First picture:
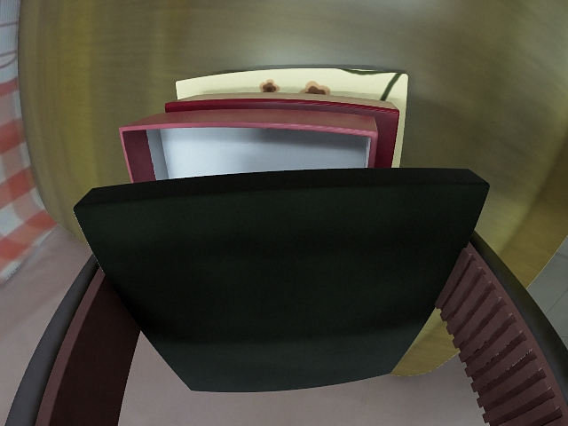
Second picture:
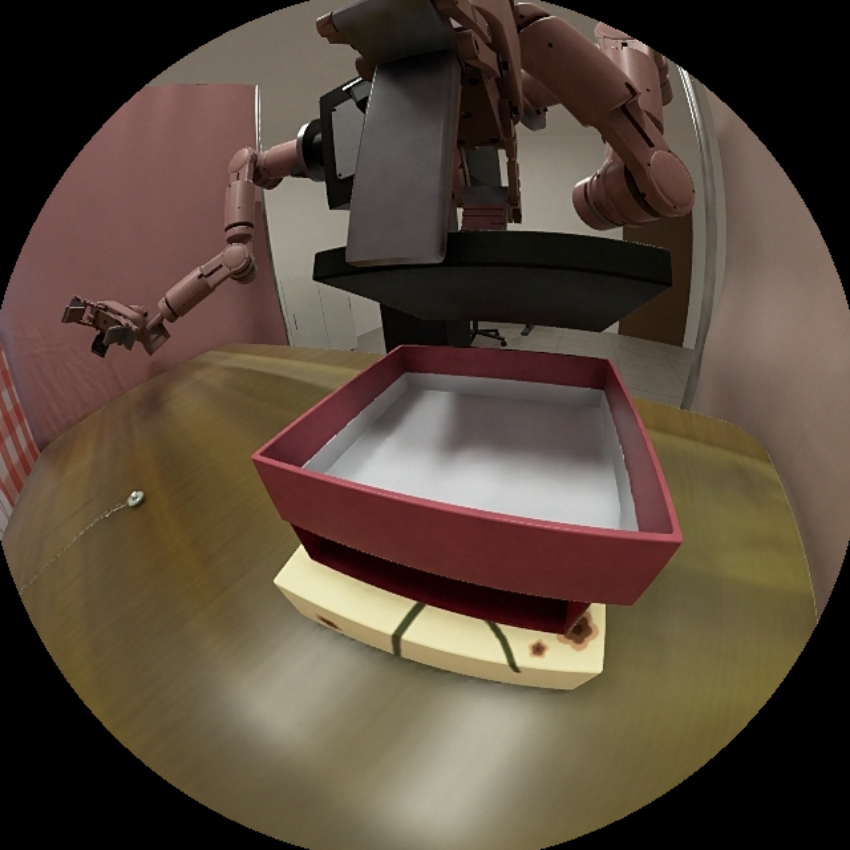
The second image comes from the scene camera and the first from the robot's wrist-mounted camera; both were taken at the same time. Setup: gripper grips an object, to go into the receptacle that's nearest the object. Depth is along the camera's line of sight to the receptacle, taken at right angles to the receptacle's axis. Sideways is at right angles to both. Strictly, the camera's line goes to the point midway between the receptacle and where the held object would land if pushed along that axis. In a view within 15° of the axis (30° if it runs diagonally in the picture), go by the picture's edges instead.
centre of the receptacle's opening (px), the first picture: (232, 249)
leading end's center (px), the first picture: (290, 314)
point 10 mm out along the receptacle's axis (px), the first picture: (218, 269)
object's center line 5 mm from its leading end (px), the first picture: (292, 330)
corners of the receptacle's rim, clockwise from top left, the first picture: (121, 130), (372, 136), (334, 340), (173, 297)
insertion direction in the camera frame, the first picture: [0.28, -0.50, 0.82]
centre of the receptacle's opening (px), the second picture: (478, 393)
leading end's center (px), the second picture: (498, 305)
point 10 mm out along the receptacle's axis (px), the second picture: (478, 356)
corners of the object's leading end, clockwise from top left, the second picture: (310, 280), (674, 287), (600, 333), (423, 320)
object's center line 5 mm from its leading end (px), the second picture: (498, 290)
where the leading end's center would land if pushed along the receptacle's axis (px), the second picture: (498, 361)
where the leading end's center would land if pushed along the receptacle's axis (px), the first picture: (306, 266)
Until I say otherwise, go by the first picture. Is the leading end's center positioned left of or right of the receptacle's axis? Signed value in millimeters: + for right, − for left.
+24
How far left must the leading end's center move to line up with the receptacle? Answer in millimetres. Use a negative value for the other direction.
+24
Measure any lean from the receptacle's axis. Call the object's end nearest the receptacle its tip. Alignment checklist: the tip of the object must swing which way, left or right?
right
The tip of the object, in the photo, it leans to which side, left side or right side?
left
